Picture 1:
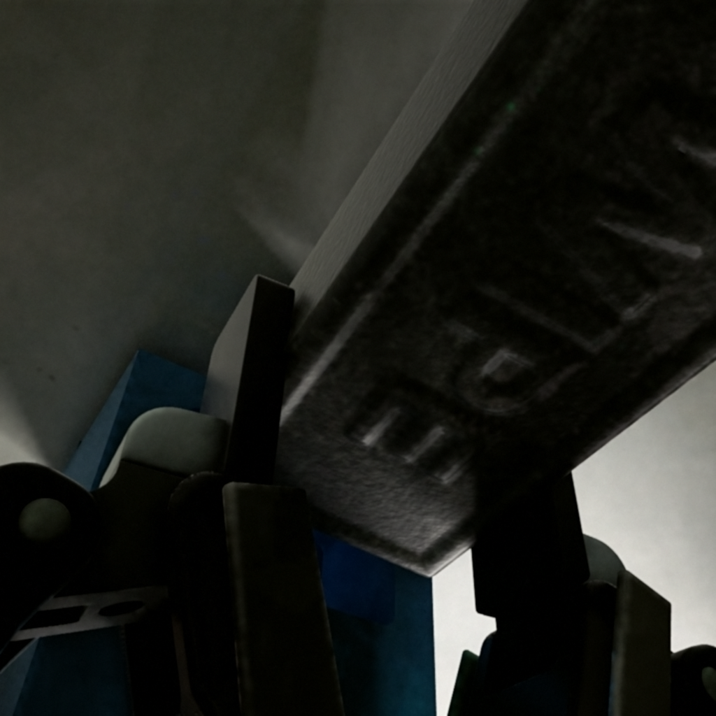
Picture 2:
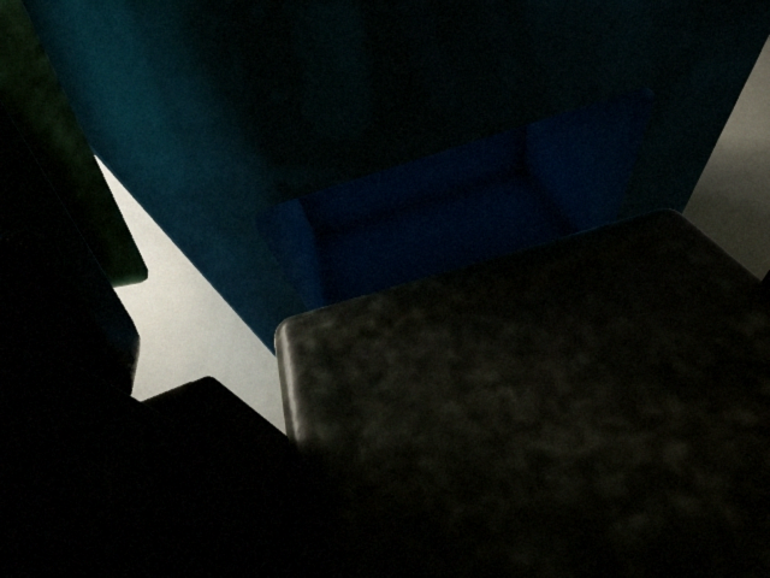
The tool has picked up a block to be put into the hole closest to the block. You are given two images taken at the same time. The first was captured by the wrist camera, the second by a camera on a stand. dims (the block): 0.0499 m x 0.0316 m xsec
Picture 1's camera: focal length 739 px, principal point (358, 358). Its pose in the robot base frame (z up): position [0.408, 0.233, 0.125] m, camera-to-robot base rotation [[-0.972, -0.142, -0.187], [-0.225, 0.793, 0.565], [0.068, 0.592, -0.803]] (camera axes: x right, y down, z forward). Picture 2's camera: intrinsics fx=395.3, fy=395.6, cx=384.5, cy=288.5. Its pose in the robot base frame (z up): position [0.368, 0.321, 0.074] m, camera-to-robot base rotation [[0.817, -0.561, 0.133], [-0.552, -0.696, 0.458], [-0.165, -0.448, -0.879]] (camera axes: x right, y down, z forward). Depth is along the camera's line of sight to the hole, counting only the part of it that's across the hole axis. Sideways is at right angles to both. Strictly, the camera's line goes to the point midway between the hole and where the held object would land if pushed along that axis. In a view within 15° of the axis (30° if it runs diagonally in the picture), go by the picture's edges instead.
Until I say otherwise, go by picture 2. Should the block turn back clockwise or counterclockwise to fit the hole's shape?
counterclockwise

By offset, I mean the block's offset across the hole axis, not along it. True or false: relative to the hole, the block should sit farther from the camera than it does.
False

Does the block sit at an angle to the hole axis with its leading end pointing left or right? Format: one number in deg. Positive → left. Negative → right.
3

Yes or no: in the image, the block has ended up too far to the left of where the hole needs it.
Yes

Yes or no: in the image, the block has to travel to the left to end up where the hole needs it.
No

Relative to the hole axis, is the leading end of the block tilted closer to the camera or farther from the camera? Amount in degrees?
closer, 2°
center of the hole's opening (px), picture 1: (290, 514)
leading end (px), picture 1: (330, 471)
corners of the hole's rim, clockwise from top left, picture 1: (189, 404), (395, 487), (394, 628), (151, 550)
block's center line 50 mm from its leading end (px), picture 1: (477, 309)
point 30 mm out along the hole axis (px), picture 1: (371, 441)
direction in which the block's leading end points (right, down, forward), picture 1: [-0.49, 0.61, 0.63]
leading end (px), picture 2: (471, 327)
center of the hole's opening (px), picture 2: (459, 245)
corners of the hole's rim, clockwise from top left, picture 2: (247, 213), (660, 81), (601, 266), (332, 348)
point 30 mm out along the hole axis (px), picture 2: (555, 437)
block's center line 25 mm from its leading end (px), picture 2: (568, 514)
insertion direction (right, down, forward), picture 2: [-0.21, -0.74, 0.64]
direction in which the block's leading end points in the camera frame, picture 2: [-0.27, -0.73, 0.62]
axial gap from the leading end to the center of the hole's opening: 11 mm
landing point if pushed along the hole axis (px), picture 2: (447, 272)
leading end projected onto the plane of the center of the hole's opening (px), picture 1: (303, 496)
